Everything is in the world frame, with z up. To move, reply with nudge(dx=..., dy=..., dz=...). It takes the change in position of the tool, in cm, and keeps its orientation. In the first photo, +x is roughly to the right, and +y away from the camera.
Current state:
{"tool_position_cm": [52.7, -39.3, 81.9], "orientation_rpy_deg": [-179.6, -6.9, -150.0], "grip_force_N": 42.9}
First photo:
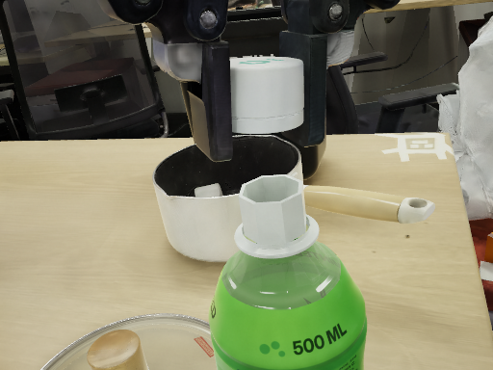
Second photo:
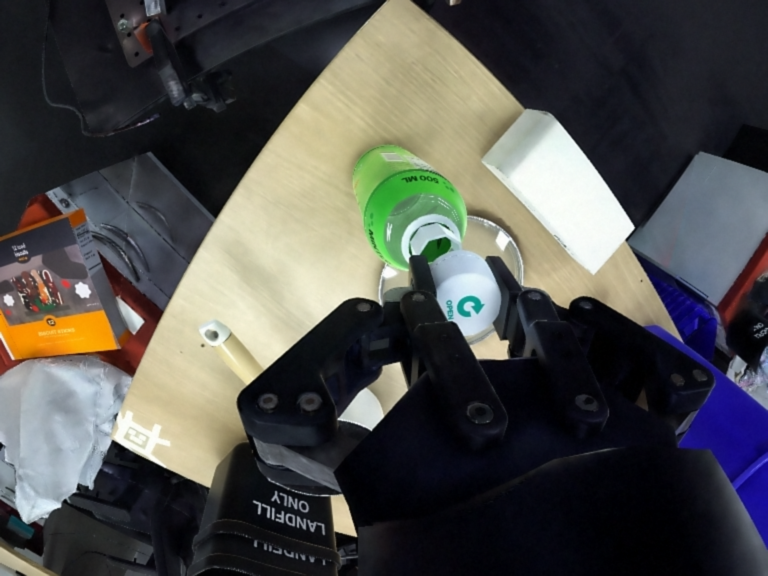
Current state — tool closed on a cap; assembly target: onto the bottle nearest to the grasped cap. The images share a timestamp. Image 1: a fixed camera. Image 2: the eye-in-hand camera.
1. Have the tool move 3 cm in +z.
nudge(dx=0.0, dy=0.0, dz=3.0)
